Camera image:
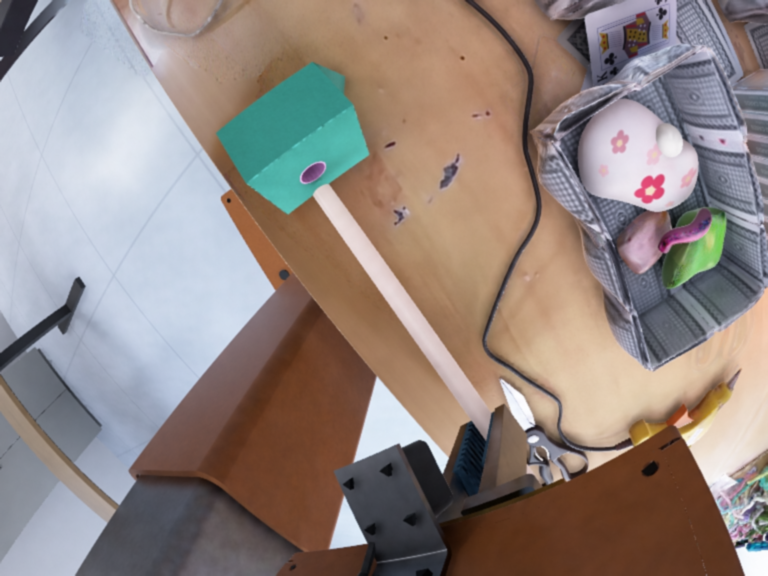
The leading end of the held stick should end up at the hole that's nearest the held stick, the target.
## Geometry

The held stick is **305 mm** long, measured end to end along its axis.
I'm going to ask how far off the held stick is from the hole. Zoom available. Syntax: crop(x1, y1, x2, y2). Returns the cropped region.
crop(280, 140, 380, 240)
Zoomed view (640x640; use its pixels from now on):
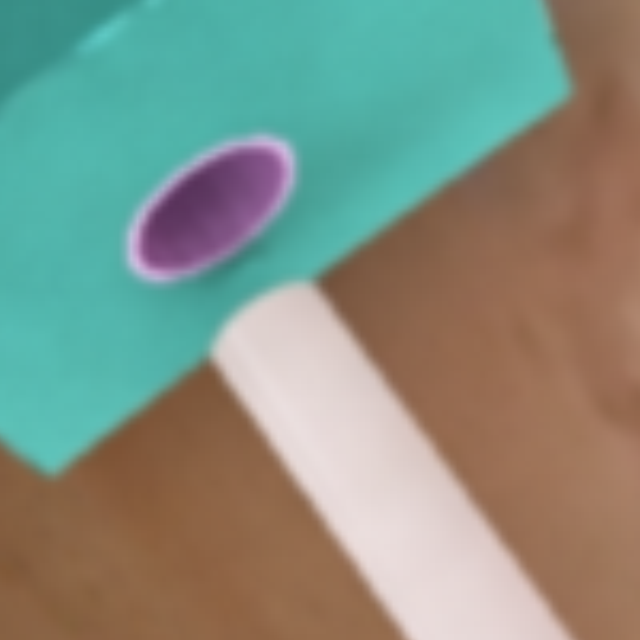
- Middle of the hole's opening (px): (212, 209)
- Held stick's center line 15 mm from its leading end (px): (358, 452)
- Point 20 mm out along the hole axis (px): (339, 382)
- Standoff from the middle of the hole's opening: 8.1 mm
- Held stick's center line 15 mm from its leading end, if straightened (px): (359, 452)
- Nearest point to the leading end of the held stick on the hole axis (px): (262, 277)
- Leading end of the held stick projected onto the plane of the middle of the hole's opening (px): (216, 257)
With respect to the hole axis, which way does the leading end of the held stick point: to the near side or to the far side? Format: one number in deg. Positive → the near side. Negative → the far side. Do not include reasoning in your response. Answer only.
-1
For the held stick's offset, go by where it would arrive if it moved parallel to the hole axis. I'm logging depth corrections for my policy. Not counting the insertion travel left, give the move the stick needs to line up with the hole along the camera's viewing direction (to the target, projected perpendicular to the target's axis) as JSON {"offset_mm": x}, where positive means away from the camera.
{"offset_mm": -7.5}
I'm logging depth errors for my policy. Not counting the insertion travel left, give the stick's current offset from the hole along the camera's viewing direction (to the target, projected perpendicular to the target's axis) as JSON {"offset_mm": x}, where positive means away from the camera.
{"offset_mm": 7.5}
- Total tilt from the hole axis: 1 degree
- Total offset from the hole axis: 7.8 mm
